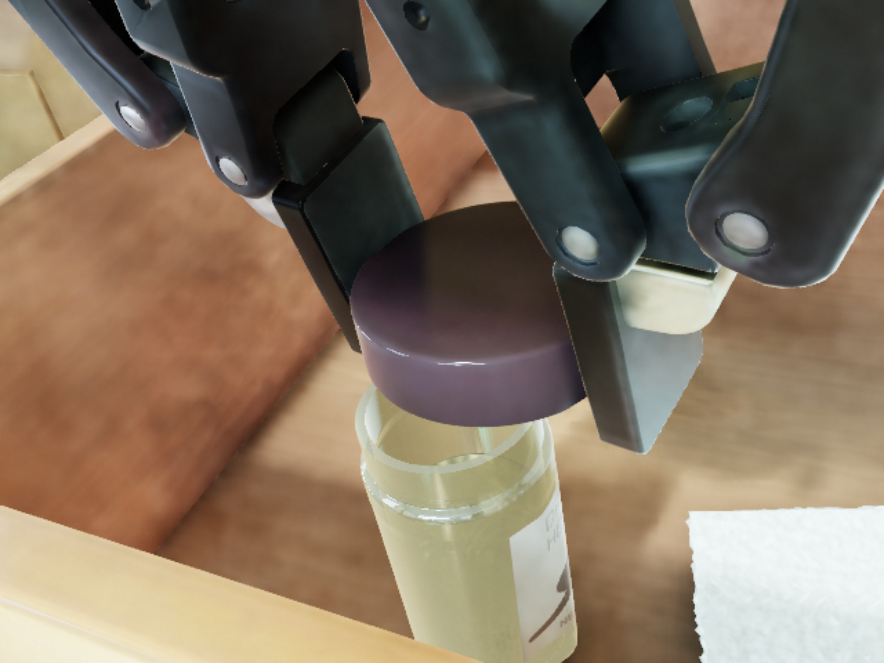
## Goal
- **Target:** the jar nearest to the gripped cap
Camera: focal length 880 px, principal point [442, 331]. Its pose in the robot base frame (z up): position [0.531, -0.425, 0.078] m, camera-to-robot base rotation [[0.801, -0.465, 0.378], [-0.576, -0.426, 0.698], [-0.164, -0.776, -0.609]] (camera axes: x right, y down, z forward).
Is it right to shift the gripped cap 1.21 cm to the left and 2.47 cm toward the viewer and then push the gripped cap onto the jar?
No. That move goes the wrong way. Move the gripped cap 1.21 cm to the left and 2.47 cm away from the viewer. Then push it straight on.
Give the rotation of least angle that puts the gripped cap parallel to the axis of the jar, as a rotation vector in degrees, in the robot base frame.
[2, -1, 0]
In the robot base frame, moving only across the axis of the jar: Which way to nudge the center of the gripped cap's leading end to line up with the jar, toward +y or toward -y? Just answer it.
+y
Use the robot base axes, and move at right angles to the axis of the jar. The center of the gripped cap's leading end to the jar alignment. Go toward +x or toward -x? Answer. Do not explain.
+x
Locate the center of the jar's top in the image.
[445, 404]
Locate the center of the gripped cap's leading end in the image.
[500, 333]
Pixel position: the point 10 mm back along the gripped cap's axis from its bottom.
[492, 281]
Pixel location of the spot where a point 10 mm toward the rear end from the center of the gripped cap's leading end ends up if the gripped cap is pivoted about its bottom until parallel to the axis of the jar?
[492, 282]
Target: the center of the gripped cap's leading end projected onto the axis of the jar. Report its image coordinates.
[414, 264]
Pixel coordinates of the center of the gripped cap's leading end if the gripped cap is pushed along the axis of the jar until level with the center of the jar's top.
[524, 481]
